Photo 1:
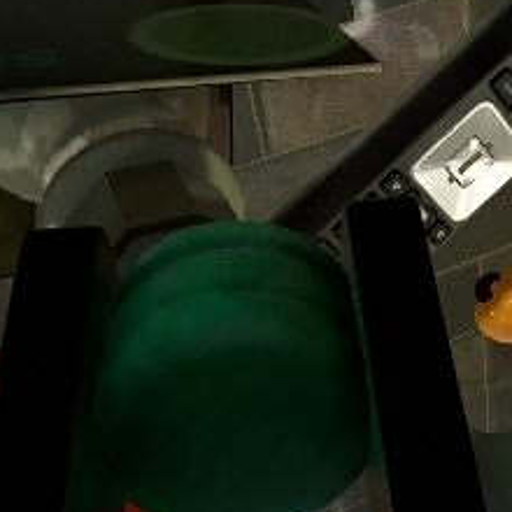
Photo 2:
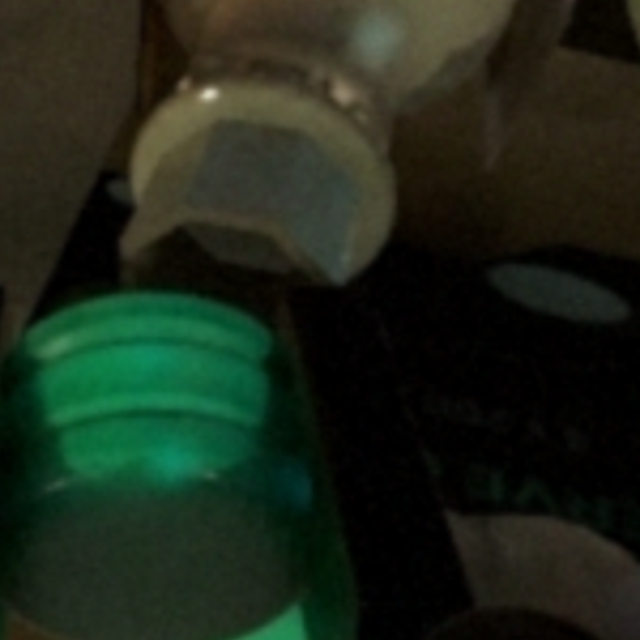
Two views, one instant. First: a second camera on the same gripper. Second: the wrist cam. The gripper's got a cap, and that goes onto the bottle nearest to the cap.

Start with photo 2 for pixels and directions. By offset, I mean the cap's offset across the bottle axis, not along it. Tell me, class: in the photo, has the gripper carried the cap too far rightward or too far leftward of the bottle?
It has carried it too far leftward.
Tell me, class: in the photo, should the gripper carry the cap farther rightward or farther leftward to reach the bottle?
It should carry it farther rightward.
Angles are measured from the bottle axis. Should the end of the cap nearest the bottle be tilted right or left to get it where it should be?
right
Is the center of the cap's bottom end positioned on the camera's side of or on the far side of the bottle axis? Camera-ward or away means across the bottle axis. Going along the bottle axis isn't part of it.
far side
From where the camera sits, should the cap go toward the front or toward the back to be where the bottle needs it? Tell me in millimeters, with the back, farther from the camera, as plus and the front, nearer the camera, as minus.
-3.2 mm
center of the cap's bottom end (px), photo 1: (236, 324)
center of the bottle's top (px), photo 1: (174, 293)
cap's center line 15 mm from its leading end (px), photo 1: (239, 428)
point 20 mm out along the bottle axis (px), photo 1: (224, 411)
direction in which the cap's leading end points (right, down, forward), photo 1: [-0.10, -0.50, 0.86]
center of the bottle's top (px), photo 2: (224, 296)
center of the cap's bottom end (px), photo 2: (147, 395)
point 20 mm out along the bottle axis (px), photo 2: (167, 473)
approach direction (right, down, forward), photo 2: [0.28, -0.59, 0.75]
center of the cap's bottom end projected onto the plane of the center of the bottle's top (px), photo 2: (179, 307)
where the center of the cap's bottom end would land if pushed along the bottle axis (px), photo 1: (208, 267)
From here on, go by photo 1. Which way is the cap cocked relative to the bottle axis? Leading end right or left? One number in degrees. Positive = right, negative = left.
15
